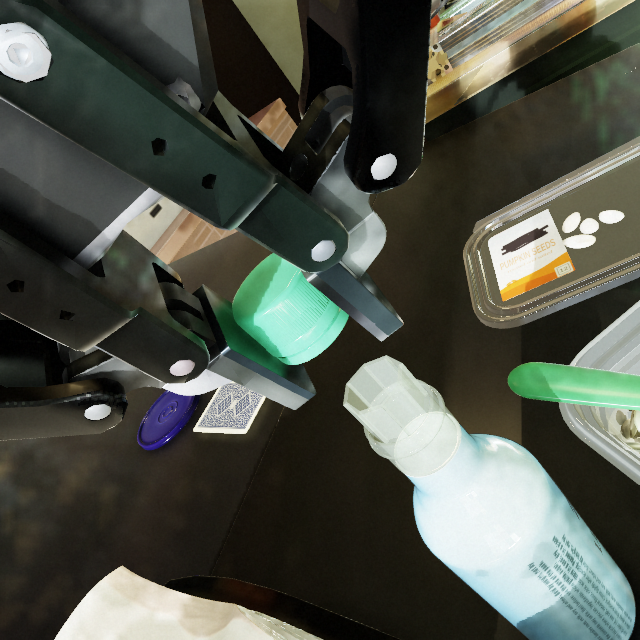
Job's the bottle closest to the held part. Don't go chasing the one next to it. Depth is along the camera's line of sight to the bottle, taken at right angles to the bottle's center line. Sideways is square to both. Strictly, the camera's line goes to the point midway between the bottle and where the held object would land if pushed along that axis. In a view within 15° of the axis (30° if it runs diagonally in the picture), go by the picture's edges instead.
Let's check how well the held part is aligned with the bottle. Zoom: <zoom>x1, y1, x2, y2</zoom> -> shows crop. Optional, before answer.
<zoom>240, 220, 490, 470</zoom>
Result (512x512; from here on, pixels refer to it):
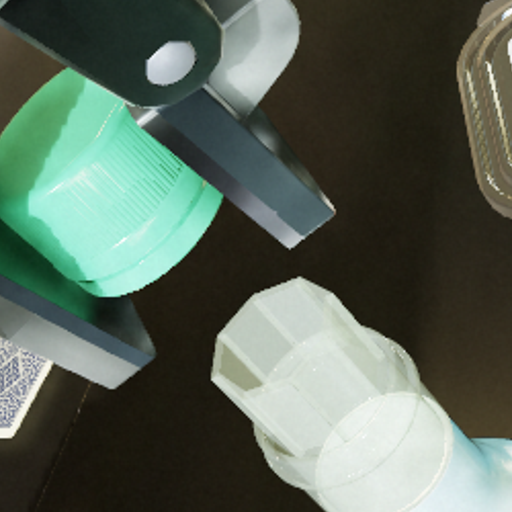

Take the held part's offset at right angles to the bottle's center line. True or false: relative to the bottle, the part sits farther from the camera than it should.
True

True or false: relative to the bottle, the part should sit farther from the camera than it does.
False
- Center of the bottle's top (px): (271, 336)
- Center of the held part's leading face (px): (150, 216)
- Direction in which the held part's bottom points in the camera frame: [0.63, 0.60, 0.50]
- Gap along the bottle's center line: 26.2 mm
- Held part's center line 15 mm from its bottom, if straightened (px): (76, 137)
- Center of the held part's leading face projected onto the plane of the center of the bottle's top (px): (262, 336)
